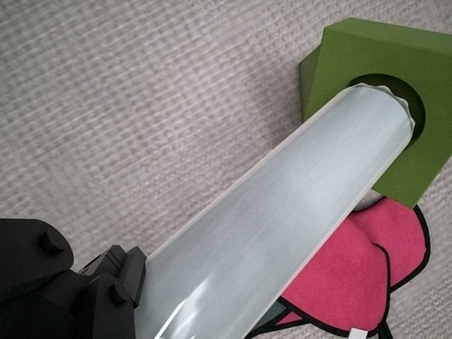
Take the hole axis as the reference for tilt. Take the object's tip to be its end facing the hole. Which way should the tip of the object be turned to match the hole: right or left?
Left
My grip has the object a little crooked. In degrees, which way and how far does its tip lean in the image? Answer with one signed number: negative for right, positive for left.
-3°
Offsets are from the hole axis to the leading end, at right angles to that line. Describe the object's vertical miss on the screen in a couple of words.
Too far up
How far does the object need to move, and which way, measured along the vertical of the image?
3 mm toward the bottom
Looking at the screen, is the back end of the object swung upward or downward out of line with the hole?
downward
